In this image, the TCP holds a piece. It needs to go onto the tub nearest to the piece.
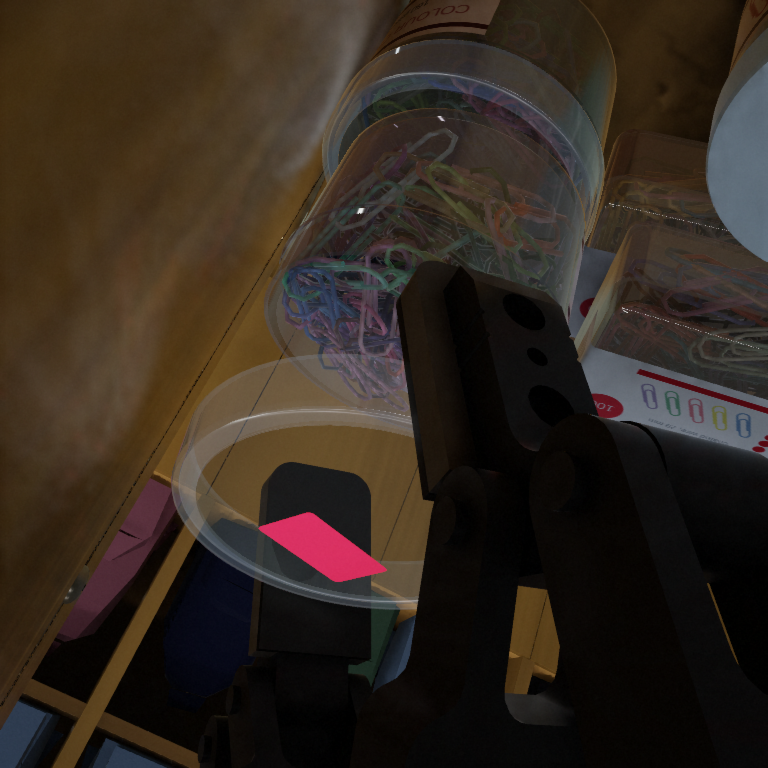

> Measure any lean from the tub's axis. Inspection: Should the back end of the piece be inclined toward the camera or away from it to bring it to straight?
The back end should be inclined 12° away from the camera.
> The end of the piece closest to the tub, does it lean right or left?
It leans left.
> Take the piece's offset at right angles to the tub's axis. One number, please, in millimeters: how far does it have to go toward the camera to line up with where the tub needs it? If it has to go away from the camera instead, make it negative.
-7 mm
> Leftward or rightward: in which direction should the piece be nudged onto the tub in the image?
Leftward
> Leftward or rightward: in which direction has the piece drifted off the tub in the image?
Rightward
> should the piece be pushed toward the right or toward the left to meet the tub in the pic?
toward the left
